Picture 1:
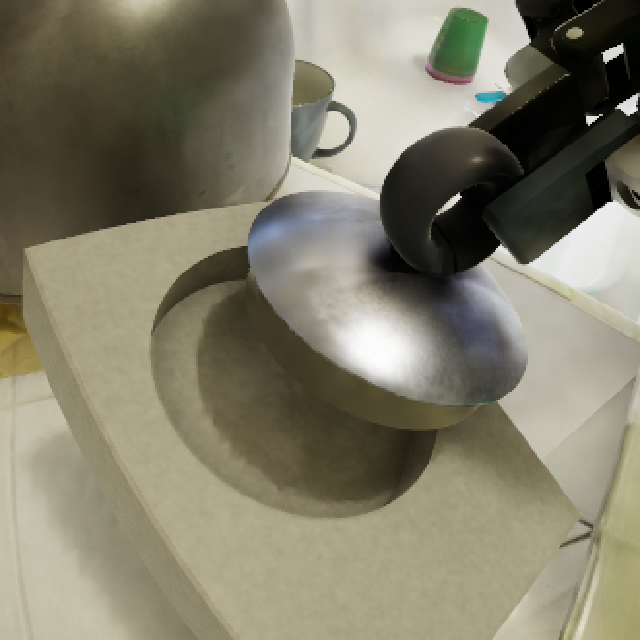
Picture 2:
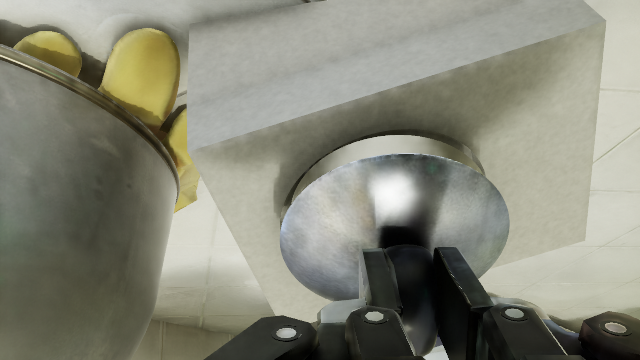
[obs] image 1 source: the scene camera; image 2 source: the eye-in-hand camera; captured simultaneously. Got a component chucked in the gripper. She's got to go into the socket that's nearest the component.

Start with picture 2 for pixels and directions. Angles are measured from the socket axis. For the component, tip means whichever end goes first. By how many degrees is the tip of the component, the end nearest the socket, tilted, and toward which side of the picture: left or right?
8.6° to the right
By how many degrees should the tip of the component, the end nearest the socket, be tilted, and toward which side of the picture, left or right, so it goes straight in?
8.6° to the left
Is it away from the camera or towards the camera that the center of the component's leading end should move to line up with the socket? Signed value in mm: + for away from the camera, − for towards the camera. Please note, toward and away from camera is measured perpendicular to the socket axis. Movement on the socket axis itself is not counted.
14.9
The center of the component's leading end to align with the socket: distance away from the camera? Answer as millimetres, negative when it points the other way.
14.9
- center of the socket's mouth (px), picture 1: (308, 364)
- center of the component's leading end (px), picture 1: (375, 319)
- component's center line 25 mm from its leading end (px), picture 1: (424, 241)
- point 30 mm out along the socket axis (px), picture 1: (367, 287)
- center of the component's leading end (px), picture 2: (389, 213)
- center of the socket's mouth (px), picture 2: (385, 214)
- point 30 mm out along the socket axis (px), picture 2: (407, 276)
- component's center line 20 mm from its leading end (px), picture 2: (396, 258)
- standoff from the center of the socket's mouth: 13.6 mm
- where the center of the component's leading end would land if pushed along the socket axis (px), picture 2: (379, 186)
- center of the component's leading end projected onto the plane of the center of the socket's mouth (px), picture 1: (350, 349)
